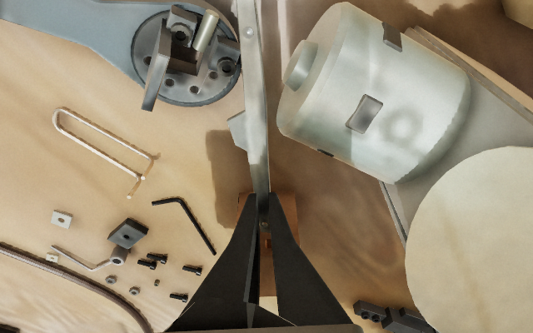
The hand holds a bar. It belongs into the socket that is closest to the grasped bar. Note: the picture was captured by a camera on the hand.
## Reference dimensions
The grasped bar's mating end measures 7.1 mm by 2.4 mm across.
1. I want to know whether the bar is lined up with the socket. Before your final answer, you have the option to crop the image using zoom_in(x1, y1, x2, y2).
zoom_in(200, 170, 300, 270)
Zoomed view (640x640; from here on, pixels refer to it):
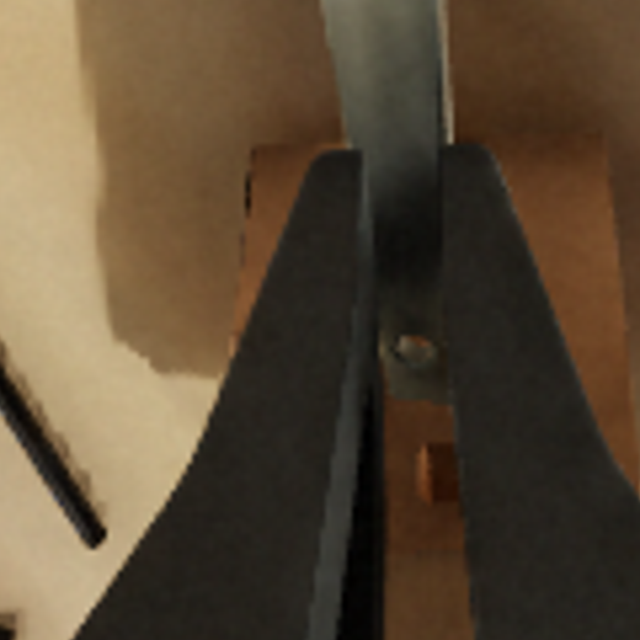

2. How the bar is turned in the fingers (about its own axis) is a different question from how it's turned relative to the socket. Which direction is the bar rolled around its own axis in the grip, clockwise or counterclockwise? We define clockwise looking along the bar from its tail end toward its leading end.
Clockwise

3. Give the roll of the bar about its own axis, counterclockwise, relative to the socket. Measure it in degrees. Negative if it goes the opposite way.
-13

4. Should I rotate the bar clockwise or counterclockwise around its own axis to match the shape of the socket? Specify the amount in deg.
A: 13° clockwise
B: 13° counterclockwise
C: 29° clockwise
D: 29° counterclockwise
B

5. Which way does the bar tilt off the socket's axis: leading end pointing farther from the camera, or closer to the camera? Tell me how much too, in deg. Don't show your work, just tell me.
0°
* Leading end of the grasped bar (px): (428, 393)
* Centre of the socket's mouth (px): (490, 471)
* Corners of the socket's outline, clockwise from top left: (418, 444), (560, 439), (564, 498), (418, 503)
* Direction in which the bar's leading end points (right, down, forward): [0.07, 0.82, 0.57]
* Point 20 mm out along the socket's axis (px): (479, 266)
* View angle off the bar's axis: 45°
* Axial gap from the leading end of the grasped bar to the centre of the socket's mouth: 6.8 mm
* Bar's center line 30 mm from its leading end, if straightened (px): (403, 61)
